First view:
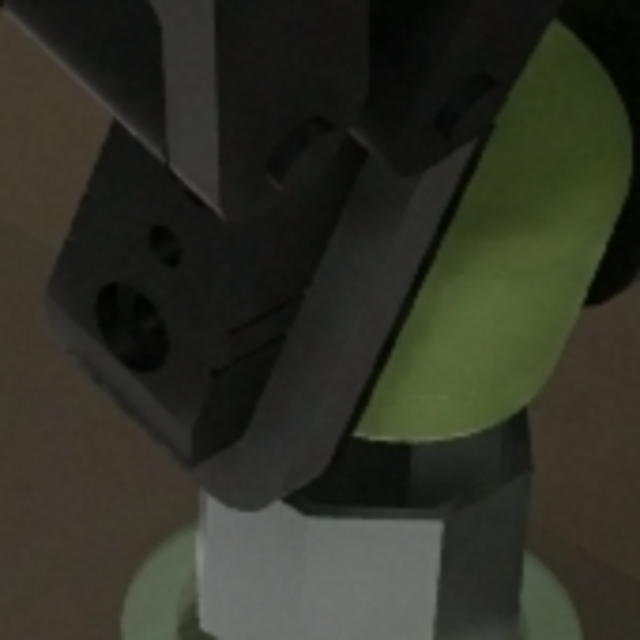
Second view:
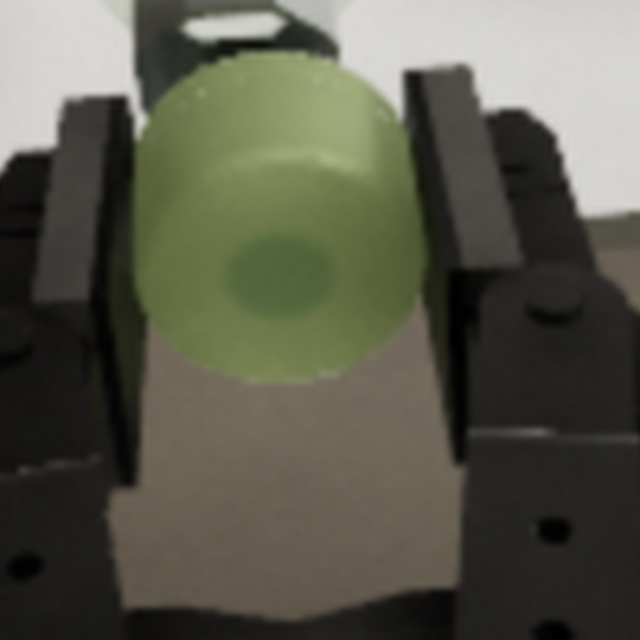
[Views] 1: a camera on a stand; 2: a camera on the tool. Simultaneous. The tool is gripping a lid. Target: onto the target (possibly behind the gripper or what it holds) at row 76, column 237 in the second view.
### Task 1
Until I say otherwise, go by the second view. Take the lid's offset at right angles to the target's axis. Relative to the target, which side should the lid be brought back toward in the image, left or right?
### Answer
Left

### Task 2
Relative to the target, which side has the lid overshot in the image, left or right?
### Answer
Right

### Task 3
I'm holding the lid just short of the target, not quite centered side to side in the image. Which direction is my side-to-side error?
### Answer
Rightward.

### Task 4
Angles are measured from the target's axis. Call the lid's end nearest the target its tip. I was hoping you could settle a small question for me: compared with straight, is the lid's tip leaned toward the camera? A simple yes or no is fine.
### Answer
No
